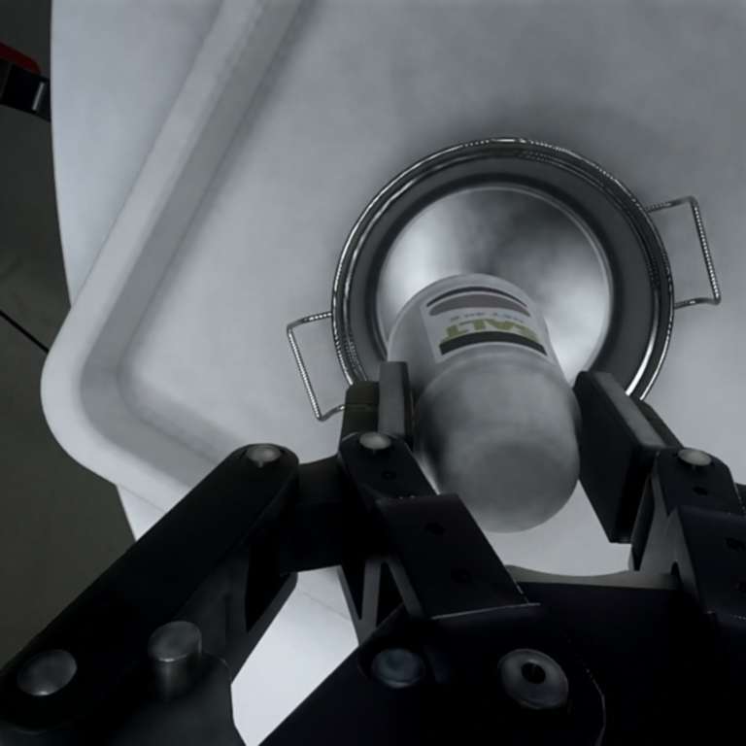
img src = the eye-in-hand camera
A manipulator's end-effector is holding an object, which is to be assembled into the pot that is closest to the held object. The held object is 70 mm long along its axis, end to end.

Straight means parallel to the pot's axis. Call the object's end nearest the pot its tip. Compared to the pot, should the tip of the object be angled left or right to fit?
Right.
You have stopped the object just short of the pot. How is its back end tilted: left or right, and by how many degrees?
Right, 6°
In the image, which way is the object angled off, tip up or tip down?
Tip up
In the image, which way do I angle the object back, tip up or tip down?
Tip down
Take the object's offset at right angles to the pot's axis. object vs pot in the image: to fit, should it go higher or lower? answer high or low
high
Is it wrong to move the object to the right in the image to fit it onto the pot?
No
